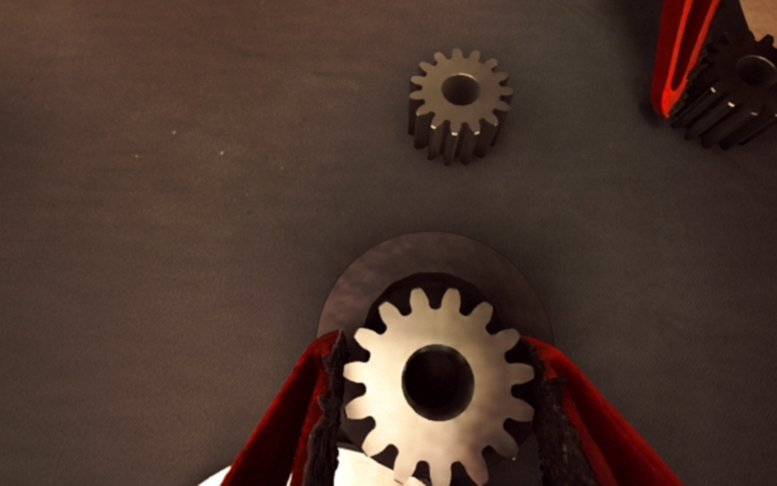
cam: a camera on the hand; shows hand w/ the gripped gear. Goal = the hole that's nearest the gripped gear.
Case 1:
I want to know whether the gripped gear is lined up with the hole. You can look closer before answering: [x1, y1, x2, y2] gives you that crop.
[250, 166, 570, 486]
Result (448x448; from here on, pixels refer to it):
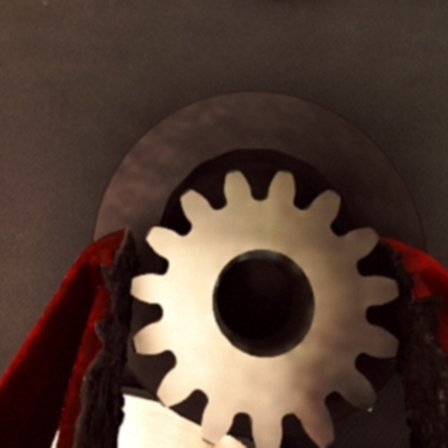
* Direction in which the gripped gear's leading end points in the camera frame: [0.05, 0.32, 0.95]
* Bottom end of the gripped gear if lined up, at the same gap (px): [258, 246]

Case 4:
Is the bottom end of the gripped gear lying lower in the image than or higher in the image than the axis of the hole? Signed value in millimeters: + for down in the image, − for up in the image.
10.0

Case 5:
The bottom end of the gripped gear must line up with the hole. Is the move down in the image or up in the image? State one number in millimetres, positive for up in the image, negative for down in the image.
10.0
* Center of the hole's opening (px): [257, 247]
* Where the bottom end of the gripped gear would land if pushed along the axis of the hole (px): [252, 297]

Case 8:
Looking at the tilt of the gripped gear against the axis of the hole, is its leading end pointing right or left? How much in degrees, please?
Right, 1.0°

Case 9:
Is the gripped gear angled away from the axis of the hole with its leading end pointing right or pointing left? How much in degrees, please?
Right, 1.0°
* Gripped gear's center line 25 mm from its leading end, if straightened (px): [265, 303]
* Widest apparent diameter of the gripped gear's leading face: 226 px
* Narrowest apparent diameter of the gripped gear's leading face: 210 px
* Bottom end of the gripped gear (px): [253, 298]

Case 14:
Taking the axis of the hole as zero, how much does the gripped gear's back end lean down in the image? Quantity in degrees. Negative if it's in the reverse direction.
-0.6
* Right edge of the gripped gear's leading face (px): [361, 298]

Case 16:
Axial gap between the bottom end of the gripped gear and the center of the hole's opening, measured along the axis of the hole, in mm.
Hard to tell from nearly end-on: probably 0 to 6 mm. A side view would help.
